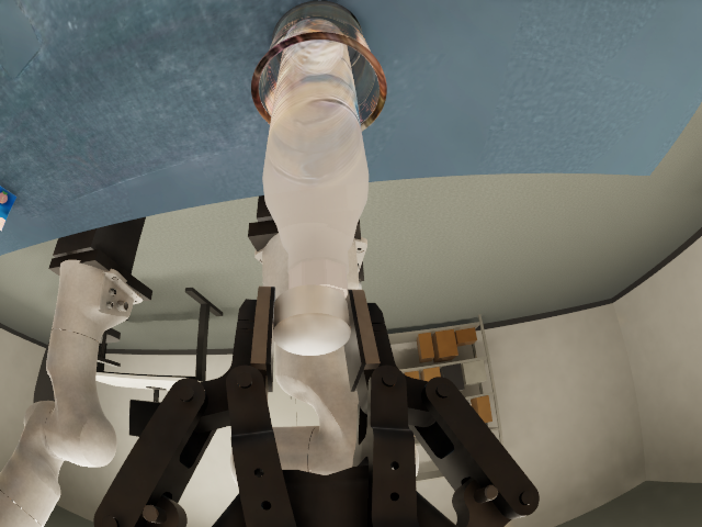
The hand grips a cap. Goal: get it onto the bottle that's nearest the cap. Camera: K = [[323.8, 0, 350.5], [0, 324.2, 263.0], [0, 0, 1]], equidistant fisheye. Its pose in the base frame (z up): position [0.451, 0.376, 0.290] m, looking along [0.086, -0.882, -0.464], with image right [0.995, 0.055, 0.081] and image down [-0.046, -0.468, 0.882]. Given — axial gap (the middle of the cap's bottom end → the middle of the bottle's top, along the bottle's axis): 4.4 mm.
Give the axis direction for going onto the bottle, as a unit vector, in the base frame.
[0.00, 0.00, -1.00]

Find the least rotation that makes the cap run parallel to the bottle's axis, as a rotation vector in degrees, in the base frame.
[17, -1, 0]

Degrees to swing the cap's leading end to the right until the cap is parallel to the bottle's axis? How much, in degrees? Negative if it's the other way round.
0

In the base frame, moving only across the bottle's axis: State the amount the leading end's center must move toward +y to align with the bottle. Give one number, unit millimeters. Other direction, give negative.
+2.0

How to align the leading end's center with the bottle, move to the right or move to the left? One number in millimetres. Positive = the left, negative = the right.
-3.9

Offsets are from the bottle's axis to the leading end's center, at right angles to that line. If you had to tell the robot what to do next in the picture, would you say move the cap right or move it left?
I'd say move it right.

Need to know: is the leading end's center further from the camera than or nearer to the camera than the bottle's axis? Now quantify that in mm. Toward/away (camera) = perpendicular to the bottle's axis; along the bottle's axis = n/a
Further, 2.2 mm

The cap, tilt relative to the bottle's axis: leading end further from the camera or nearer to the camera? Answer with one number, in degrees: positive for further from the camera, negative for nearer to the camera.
+17

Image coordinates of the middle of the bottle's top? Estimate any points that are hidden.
(319, 296)

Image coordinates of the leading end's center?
(310, 309)

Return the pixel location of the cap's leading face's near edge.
(309, 284)

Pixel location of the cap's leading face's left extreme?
(273, 310)

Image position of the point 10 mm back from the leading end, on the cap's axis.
(311, 329)

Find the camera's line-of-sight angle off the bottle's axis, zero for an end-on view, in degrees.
68 degrees

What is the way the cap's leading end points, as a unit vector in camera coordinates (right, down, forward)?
[-0.11, -0.71, 0.70]

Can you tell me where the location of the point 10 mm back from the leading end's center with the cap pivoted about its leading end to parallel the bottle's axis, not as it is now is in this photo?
(311, 332)

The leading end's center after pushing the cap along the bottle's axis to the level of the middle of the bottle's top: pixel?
(310, 299)

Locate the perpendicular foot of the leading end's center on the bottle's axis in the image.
(319, 306)
